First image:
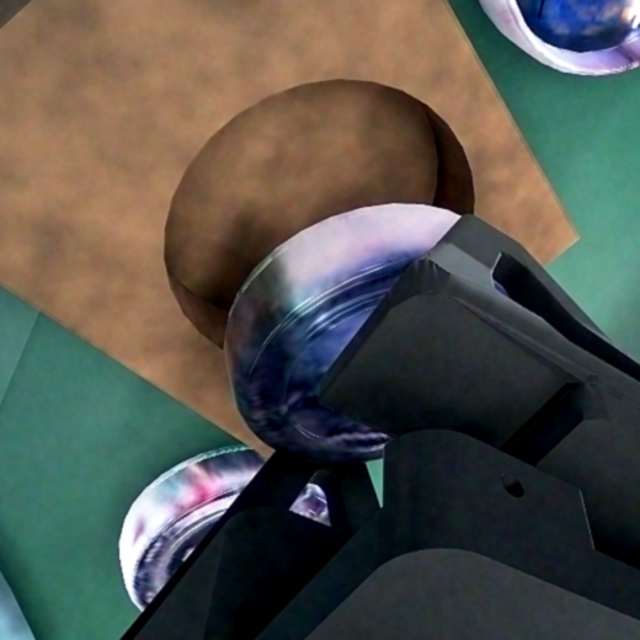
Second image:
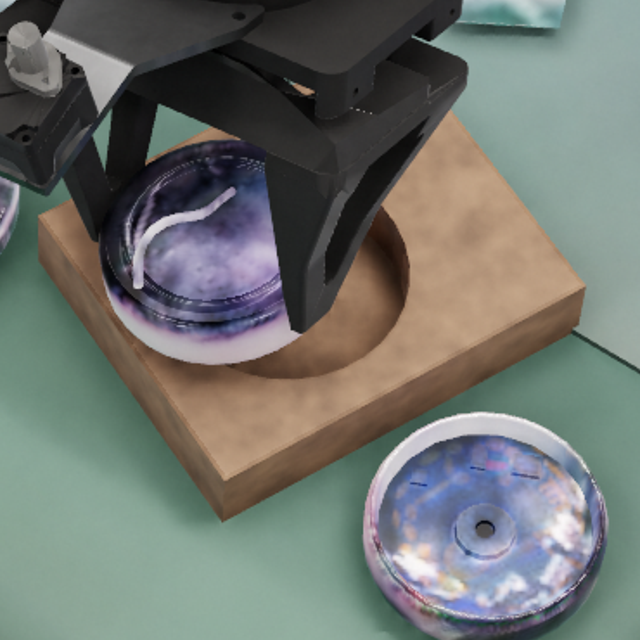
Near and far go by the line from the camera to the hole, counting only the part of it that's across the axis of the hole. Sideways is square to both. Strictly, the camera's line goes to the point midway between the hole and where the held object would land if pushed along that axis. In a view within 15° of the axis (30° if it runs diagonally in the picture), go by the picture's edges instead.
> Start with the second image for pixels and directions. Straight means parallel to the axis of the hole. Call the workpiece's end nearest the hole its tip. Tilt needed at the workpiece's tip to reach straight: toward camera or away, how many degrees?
Away, 4.7°

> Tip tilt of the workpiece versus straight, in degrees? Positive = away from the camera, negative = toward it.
-4.7°

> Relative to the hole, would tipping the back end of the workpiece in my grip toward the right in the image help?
Yes

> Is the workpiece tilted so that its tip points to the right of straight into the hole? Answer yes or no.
yes

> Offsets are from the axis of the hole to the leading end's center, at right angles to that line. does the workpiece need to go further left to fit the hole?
no

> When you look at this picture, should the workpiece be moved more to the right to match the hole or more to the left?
right

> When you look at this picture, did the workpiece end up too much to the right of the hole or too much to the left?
left

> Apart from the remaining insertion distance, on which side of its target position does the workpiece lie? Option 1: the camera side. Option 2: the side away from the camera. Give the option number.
1
